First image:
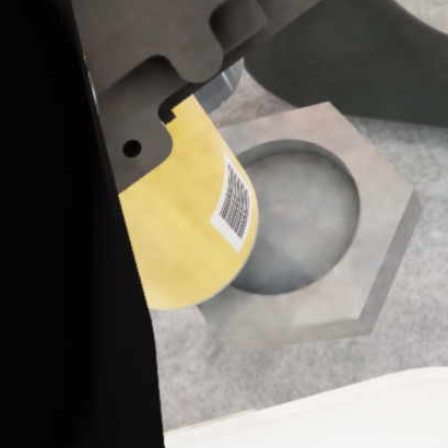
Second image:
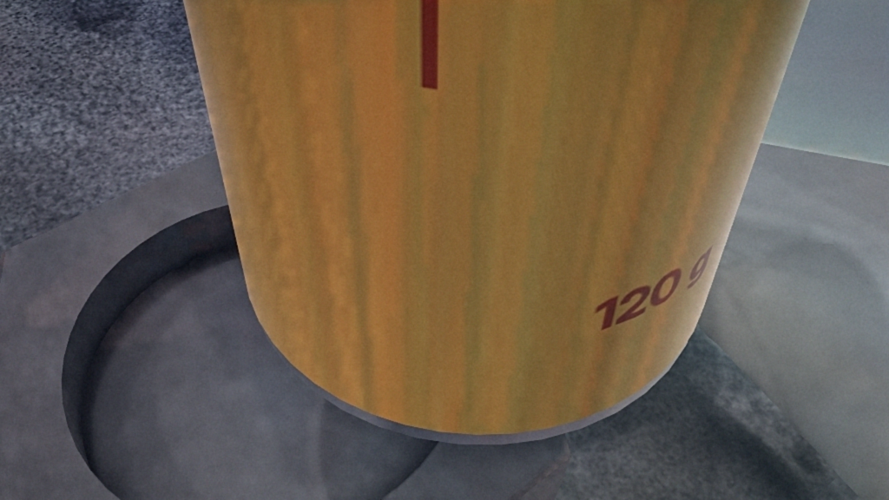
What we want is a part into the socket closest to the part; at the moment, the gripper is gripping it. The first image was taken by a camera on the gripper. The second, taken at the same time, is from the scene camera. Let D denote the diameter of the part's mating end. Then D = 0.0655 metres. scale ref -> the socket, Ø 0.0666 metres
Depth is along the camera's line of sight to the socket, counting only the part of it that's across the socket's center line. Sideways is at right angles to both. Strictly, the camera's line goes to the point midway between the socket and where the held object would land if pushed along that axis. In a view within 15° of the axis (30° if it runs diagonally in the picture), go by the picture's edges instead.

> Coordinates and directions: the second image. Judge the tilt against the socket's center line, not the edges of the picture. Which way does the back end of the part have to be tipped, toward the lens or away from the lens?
Toward the lens
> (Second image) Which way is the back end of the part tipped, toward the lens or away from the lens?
Away from the lens
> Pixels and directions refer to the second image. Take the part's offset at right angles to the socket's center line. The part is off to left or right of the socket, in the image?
Right
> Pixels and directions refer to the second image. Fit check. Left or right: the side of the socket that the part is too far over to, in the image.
Right
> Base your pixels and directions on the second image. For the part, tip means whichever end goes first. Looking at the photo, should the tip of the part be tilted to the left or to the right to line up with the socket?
To the left.
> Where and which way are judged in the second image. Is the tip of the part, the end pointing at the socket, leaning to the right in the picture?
Yes
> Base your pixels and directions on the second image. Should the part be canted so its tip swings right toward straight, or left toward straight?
Left
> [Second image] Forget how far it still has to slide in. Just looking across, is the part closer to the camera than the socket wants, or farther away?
closer
